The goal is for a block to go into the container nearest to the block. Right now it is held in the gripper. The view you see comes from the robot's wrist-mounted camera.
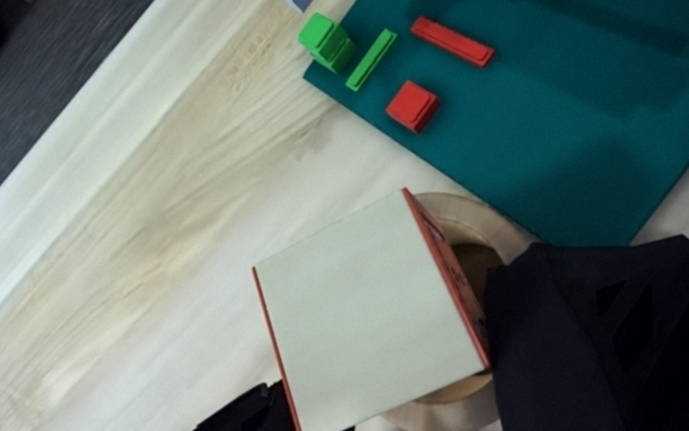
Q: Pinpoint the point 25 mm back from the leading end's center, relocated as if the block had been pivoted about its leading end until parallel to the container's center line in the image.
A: (350, 314)
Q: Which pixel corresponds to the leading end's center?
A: (404, 313)
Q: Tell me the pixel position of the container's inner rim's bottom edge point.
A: (426, 403)
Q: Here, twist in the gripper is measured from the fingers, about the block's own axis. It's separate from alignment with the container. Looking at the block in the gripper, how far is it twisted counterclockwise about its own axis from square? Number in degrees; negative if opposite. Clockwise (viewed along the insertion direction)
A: 0
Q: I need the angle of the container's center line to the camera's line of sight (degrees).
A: 18°
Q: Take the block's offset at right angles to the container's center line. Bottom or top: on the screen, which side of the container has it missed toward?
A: bottom
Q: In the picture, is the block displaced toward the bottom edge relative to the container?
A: Yes
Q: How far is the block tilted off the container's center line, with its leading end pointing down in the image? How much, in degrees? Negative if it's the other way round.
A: 1
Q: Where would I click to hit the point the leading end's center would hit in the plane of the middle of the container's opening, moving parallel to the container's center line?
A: (427, 313)
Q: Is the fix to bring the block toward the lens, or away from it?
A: Away from the lens, 0.9 mm.
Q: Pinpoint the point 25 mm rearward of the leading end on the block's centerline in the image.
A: (364, 310)
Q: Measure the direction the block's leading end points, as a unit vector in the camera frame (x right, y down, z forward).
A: [0.33, 0.29, 0.90]
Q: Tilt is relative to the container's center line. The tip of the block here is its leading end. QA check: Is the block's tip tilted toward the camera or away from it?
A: The tip is tilted 5° away from the camera.
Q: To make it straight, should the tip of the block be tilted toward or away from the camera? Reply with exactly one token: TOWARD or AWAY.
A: TOWARD
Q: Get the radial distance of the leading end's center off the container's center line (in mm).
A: 2.2 mm
